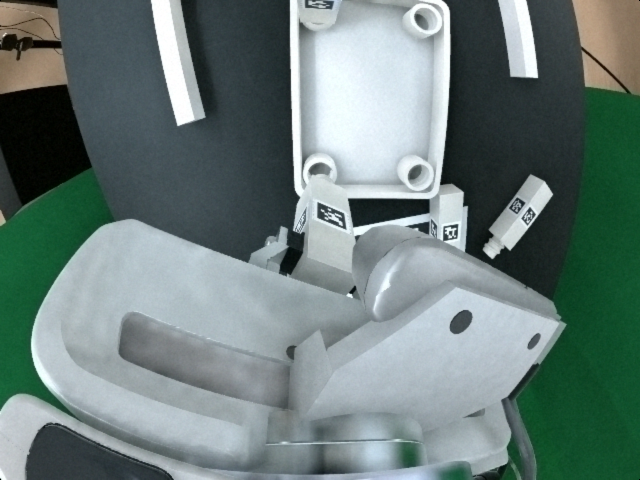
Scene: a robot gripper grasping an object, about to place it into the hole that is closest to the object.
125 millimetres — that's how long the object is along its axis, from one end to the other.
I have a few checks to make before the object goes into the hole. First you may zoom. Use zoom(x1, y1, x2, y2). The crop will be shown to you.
zoom(260, 130, 360, 230)
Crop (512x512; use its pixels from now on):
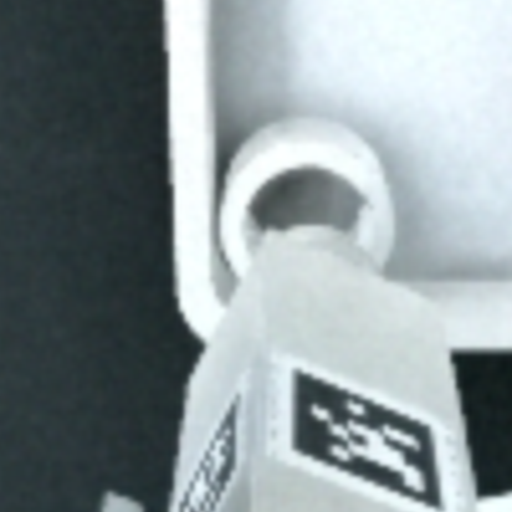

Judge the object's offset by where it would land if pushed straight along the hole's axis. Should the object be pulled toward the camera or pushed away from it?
pulled

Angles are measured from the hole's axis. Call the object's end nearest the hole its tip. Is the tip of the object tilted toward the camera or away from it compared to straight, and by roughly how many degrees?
Toward the camera, 7°

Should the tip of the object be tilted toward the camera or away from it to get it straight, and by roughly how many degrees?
Away from the camera, 7°

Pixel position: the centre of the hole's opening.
[307, 229]

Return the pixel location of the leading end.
[312, 275]

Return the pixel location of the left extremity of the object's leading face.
[255, 279]

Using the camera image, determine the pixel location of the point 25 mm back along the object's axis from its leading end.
[313, 340]

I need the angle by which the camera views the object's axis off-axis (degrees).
25

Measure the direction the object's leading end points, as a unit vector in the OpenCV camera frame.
[0.00, -0.59, 0.81]

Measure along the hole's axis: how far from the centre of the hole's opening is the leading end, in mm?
Unclear at this size: roughly 16 to 44 mm. A closer look would help.

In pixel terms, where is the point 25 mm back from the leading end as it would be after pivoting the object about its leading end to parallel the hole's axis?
[316, 321]

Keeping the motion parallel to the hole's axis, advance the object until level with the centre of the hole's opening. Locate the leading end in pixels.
[309, 243]

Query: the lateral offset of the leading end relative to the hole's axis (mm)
2.9
